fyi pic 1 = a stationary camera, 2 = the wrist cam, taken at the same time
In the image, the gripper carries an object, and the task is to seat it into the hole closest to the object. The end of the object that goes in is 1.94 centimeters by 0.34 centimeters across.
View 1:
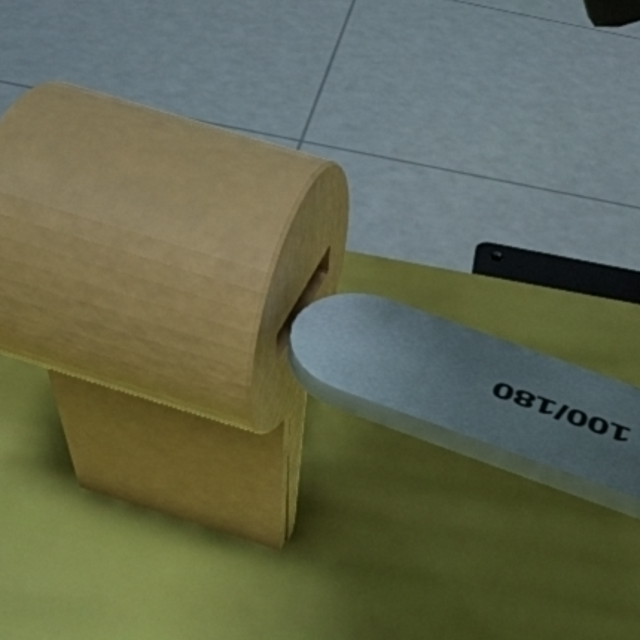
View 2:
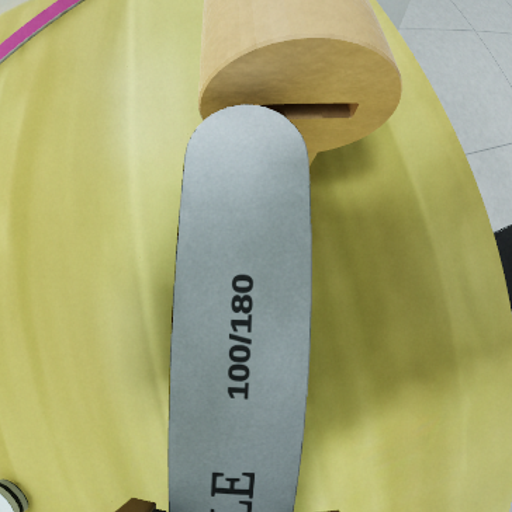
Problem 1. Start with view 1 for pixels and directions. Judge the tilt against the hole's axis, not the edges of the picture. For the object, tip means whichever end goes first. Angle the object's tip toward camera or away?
toward
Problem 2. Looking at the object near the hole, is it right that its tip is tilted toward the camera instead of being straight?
No
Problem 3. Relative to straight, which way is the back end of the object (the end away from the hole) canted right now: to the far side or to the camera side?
Camera side
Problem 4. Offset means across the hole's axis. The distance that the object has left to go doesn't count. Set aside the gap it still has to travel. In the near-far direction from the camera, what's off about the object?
It's too near the camera.
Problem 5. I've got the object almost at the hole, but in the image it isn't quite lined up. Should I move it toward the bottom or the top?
top
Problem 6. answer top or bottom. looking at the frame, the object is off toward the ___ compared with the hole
bottom
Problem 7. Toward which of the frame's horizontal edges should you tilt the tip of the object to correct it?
Toward the bottom edge
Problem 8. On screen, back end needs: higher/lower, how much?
Higher, 3°
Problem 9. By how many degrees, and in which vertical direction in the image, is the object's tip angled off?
3° up
